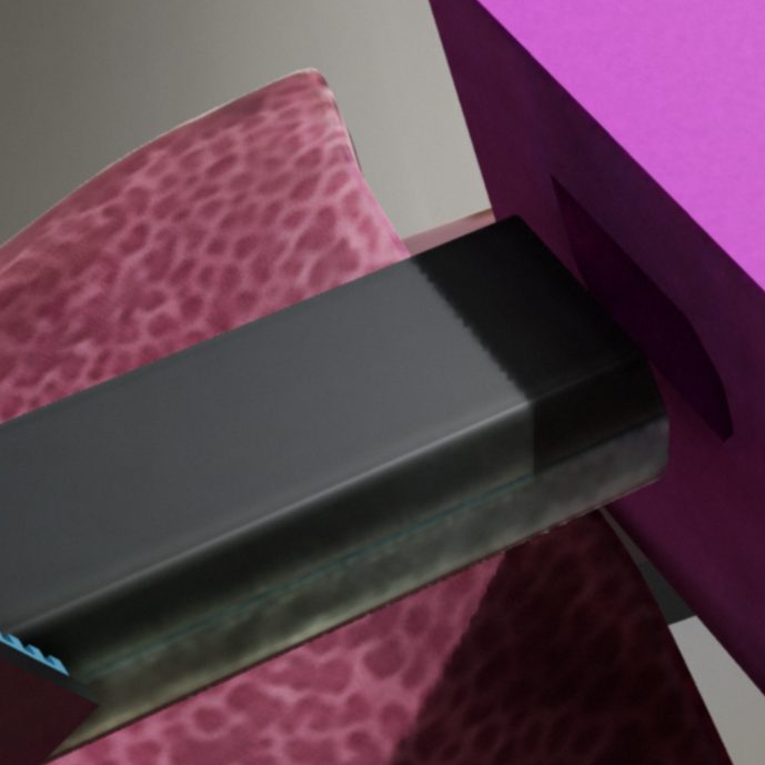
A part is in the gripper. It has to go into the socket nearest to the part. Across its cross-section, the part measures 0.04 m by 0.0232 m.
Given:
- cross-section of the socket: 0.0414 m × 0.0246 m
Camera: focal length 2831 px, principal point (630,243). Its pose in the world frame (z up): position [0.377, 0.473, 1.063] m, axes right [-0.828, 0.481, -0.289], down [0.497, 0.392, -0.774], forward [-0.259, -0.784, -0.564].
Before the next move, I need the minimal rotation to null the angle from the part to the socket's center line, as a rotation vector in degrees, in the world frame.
[0, 11, -3]
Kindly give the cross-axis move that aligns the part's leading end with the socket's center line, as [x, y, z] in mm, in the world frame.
[0.0, 4.9, 4.9]
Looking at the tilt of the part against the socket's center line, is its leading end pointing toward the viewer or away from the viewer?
Away
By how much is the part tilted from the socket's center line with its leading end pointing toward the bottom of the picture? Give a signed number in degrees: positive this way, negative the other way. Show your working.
Leading end at (591,355)
50 mm back along its center line: (270,495)
If it were straight, that would be at (282,543)
The difference has a component of 47.6 px toward the top of the picture
At about 7.51 px/mm, that's 47.6 / 7.51 = 6.3 mm
Its tail end leans asin(6.3 / 50) = 7° that way, so its leading end points toward the bottom of the picture
So: 7
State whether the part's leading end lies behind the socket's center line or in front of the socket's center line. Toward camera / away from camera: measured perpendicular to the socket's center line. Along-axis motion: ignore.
Behind
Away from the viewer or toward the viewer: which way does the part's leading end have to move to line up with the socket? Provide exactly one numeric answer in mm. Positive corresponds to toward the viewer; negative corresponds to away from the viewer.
6.8
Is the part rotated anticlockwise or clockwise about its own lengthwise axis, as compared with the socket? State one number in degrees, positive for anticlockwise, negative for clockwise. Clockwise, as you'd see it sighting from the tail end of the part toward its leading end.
-1
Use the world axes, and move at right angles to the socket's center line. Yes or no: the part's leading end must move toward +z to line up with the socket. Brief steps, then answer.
Move toward the bottom of the picture ≈ -0.9 mm, along [0.00, 0.60, -0.80]
Move away from the viewer ≈ -6.8 mm, along [0.00, -0.80, -0.60]
z: -0.9 × -0.8 + -6.8 × -0.6 = 4.8 mm
So: Yes
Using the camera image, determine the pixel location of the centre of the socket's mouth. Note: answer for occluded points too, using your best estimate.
(644,315)
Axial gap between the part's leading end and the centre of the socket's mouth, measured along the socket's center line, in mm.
7.7 mm
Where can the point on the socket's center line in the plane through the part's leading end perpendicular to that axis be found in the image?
(598,343)
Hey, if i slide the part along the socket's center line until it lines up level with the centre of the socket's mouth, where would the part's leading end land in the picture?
(637,327)
